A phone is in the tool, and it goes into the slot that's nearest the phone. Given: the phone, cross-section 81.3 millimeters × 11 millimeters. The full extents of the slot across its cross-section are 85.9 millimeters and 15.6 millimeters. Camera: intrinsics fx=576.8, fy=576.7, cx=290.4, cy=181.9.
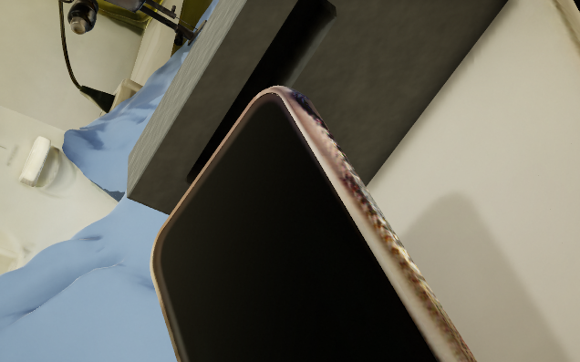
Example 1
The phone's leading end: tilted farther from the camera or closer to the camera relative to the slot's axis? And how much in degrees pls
Closer, 16.2°

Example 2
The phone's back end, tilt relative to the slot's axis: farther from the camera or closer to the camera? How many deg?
Farther, 16.2°

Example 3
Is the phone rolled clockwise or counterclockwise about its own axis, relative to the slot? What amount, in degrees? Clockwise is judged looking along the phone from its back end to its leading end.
Counterclockwise, 0.7°

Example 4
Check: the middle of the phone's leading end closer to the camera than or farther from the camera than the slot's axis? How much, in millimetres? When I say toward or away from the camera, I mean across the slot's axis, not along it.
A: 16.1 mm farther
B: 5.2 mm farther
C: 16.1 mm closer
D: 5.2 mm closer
B

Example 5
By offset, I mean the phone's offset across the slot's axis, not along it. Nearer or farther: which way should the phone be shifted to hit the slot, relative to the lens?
Nearer

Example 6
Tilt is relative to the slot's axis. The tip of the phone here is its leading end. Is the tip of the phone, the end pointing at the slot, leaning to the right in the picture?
No

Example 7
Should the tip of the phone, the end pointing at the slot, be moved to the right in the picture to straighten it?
Yes
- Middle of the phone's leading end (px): [213, 169]
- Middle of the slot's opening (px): [258, 100]
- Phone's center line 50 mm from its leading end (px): [266, 290]
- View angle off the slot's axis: 24.0°
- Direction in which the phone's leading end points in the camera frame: [-0.37, -0.66, 0.65]
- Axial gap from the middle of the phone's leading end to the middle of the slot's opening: 29.7 mm
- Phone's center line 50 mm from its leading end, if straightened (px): [234, 263]
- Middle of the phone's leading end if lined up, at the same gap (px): [274, 135]
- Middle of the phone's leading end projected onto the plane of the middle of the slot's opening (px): [205, 131]
